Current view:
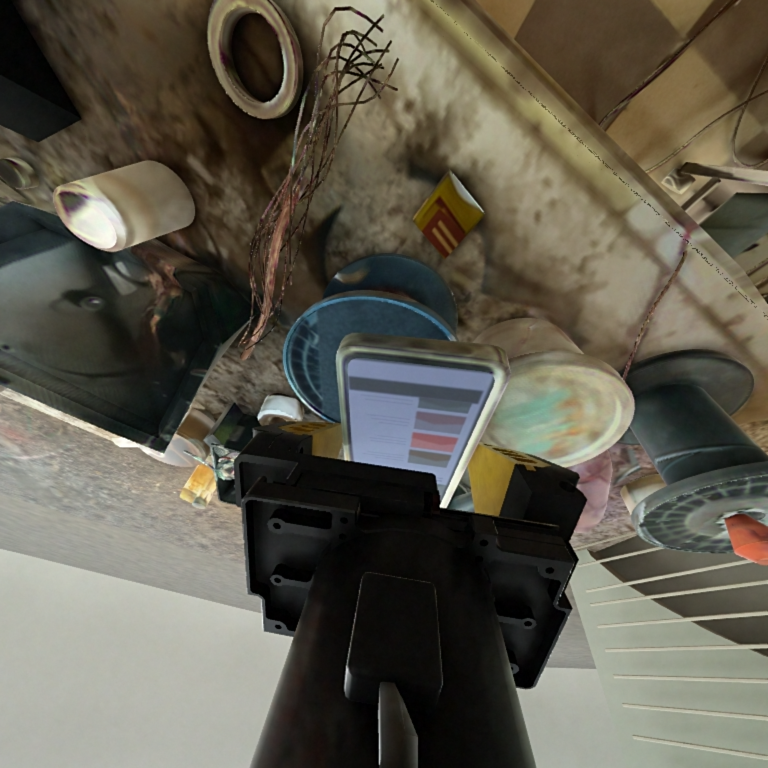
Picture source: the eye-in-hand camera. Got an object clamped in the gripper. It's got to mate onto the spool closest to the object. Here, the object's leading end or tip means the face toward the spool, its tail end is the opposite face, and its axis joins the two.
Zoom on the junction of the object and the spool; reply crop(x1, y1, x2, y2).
crop(220, 220, 600, 600)
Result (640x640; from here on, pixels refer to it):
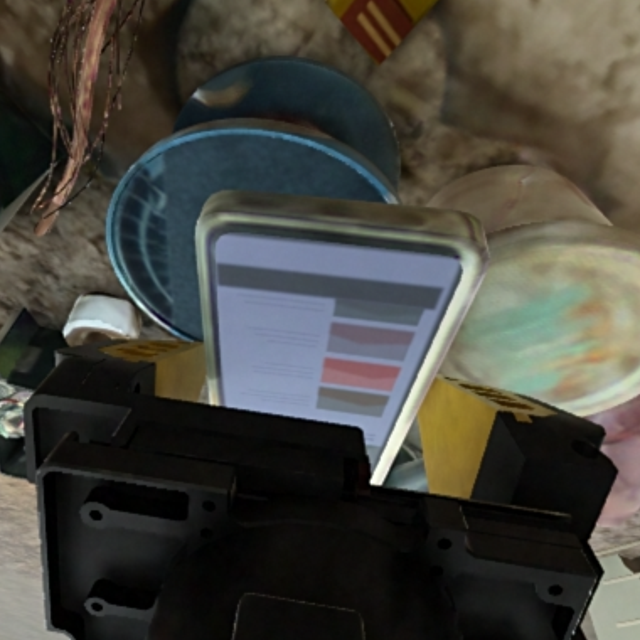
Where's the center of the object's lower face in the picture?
(311, 369)
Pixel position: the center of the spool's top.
(256, 265)
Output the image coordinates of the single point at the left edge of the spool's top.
(114, 244)
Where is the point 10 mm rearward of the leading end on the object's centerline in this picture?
(309, 392)
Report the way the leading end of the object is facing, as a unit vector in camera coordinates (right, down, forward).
[0.14, -0.72, 0.68]
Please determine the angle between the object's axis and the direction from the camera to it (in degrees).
57.6°
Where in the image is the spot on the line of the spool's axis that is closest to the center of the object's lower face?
(241, 337)
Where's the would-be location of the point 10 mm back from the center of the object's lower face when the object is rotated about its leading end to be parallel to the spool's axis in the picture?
(310, 391)
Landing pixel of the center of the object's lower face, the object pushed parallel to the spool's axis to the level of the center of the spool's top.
(317, 297)
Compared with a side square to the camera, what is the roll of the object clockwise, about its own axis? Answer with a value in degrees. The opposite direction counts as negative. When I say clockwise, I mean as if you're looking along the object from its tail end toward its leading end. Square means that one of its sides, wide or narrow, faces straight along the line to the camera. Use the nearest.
1.8
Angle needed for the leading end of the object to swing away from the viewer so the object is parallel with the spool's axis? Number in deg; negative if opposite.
4.0
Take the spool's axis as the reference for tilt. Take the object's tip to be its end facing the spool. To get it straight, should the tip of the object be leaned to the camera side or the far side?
Lean it 4.0° to the far side.
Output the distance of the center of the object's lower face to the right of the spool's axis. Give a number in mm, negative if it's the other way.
28.8
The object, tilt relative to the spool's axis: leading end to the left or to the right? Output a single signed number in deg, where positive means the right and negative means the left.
0.6
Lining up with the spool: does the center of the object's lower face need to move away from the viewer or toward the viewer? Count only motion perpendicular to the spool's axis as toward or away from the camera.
Toward
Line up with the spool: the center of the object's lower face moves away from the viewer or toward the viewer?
Toward
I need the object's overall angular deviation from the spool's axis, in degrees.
4.1°
